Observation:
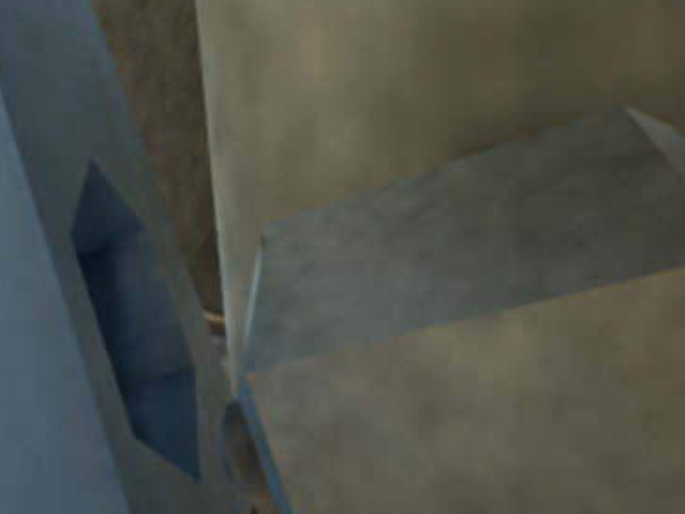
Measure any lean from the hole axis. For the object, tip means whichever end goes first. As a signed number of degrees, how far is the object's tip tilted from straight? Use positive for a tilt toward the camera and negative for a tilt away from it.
-14°

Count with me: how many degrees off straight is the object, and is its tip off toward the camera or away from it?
14 degrees, away from the camera.

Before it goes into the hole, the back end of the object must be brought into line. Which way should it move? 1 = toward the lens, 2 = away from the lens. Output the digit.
2

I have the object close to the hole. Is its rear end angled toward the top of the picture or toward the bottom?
Bottom

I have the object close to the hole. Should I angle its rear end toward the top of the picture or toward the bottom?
Top

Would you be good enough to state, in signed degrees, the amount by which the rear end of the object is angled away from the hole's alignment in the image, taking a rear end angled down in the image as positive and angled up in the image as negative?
+3°

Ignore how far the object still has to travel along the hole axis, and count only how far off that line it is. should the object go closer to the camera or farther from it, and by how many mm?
farther from the camera, 11.3 mm

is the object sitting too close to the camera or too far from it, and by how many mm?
too close to the camera, 11.3 mm

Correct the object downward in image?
No
